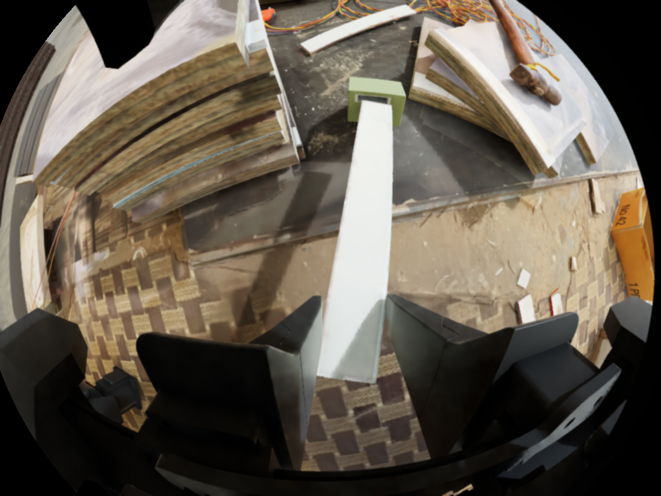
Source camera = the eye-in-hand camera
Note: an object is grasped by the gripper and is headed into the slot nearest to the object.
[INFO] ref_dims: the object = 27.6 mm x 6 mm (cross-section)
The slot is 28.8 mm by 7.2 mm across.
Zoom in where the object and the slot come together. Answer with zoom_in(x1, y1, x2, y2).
zoom_in(330, 80, 430, 180)
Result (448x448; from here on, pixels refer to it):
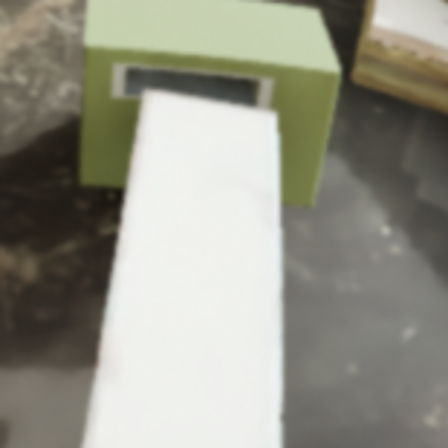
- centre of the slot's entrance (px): [192, 86]
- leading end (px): [208, 111]
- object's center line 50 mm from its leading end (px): [199, 243]
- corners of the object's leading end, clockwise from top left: [143, 88], [277, 112], [271, 135], [140, 112]
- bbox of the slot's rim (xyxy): [123, 66, 261, 108]
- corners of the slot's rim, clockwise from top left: [125, 66], [261, 79], [256, 108], [123, 95]
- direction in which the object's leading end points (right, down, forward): [0.17, -0.88, 0.45]
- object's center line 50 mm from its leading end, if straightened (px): [223, 240]
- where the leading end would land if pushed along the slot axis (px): [205, 87]

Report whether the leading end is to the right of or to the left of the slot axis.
right

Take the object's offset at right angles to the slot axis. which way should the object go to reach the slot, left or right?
left

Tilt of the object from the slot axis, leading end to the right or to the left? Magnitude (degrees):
right, 5°

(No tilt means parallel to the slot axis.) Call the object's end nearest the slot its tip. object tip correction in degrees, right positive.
-5

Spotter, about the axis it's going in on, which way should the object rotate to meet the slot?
Counterclockwise

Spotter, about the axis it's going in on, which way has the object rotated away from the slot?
Clockwise
